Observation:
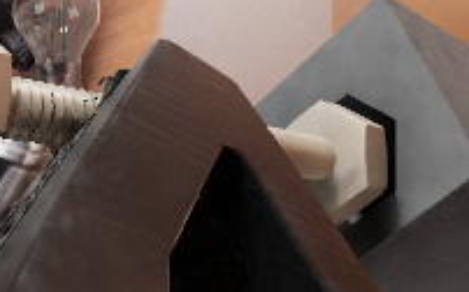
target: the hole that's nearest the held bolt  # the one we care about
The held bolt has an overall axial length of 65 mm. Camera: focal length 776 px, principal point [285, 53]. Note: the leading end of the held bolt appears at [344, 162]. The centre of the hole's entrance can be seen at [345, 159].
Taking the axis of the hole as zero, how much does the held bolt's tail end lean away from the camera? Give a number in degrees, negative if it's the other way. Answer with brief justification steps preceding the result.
If it were straight, the held bolt would be seen about 39° from end-on
It's seen about 34° from end-on
Its tail end leans 39 - 34 = 5° toward the camera, so its leading end points away from the camera
Answer: -5
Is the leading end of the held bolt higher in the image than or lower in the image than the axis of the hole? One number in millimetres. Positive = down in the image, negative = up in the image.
0.5
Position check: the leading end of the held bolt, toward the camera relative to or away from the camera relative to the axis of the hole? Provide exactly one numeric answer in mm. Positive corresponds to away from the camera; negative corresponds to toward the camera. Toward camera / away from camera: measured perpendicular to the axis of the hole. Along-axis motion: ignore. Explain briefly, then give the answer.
Leading end at [344, 162], hole at [345, 159]
Gap along the axis ≈ 3.7 mm
Pushed straight in, it lands at [358, 167]
Its miss has a component of 14.7 px toward the camera
Scale that way ≈ 5.25 px/mm
Offset = 14.7 / 5.25 = 2.8 mm
Answer: -2.8
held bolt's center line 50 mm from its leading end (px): [60, 116]
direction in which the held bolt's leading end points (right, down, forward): [0.61, 0.20, 0.77]
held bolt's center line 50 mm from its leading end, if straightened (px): [48, 68]
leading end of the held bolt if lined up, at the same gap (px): [331, 155]
